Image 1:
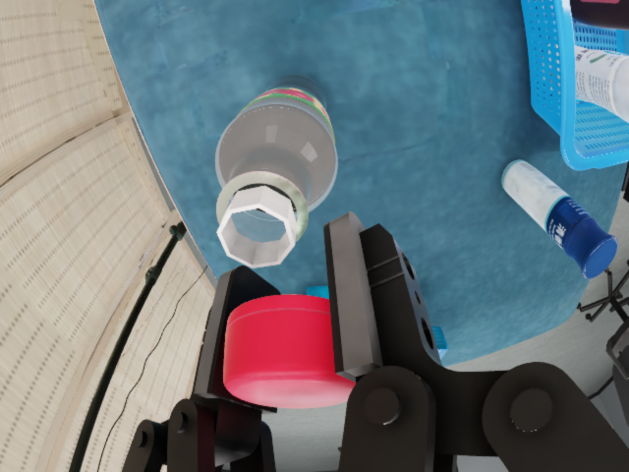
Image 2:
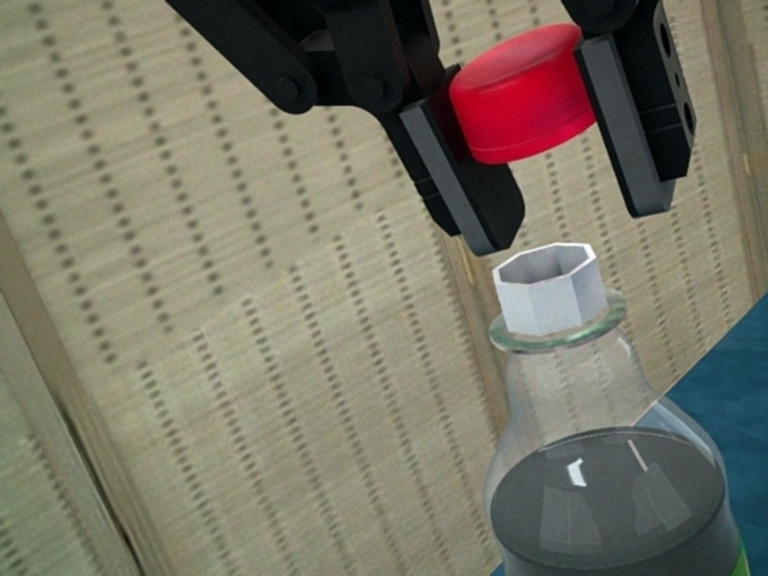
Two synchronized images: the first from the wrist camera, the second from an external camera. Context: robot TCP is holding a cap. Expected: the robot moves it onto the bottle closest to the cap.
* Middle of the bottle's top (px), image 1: [255, 238]
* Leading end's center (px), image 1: [294, 329]
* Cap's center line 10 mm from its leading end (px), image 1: [293, 370]
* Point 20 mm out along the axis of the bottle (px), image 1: [244, 282]
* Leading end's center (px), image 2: [541, 124]
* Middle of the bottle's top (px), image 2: [542, 263]
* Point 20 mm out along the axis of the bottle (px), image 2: [521, 183]
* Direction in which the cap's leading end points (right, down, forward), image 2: [0.44, 0.80, 0.40]
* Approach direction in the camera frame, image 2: [0.30, 0.90, 0.33]
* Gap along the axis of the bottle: 34.1 mm
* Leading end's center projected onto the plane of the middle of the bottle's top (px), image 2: [579, 274]
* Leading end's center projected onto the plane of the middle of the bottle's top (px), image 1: [299, 241]

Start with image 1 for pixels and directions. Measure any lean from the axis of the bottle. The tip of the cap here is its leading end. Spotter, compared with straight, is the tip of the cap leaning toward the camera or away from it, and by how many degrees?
Toward the camera, 11°

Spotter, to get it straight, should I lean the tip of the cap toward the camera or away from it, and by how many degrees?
Away from the camera, 11°

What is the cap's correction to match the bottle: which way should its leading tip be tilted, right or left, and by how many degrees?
Right, 3 degrees

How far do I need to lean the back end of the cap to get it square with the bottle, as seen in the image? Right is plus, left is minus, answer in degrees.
-3°

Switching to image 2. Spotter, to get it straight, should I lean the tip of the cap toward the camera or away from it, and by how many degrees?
Toward the camera, 7°

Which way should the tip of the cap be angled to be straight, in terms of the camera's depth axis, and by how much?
Toward the camera, 7°
